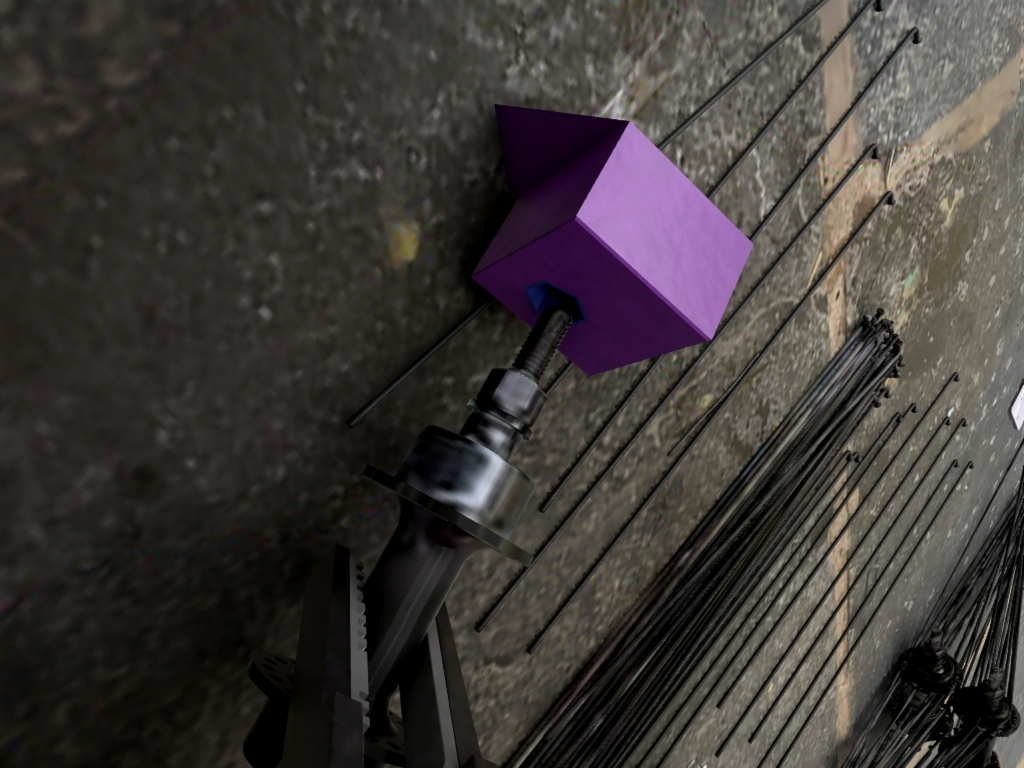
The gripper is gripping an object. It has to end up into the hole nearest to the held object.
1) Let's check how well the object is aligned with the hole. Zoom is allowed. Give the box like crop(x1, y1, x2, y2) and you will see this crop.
crop(420, 240, 660, 480)
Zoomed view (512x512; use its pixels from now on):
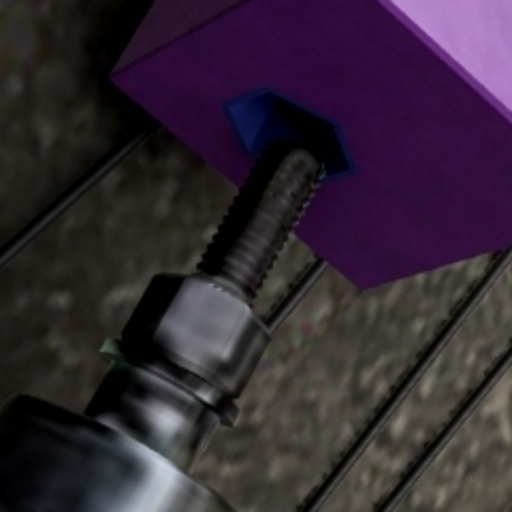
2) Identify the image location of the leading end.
(298, 151)
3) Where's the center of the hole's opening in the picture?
(288, 137)
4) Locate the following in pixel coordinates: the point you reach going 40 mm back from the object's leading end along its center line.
(121, 470)
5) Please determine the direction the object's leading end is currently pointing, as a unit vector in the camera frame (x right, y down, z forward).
[0.48, -0.86, 0.19]
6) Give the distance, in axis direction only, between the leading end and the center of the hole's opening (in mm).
2.1 mm
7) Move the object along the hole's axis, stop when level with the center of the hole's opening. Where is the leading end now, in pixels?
(306, 136)
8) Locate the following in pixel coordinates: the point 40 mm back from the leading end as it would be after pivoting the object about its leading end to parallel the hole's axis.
(135, 452)
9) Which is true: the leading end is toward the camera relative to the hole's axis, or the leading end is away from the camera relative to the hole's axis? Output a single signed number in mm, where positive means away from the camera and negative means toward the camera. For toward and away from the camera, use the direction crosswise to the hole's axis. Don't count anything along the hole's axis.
-1.9
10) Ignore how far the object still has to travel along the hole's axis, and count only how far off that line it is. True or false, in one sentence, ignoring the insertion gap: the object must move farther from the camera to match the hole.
True, it must move farther from the camera.
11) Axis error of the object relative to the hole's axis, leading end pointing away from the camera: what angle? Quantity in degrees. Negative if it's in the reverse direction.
-15
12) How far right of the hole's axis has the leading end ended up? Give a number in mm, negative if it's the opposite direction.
+1.7
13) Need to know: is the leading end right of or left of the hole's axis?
right
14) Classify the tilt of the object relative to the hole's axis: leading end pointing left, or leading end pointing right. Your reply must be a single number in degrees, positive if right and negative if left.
0
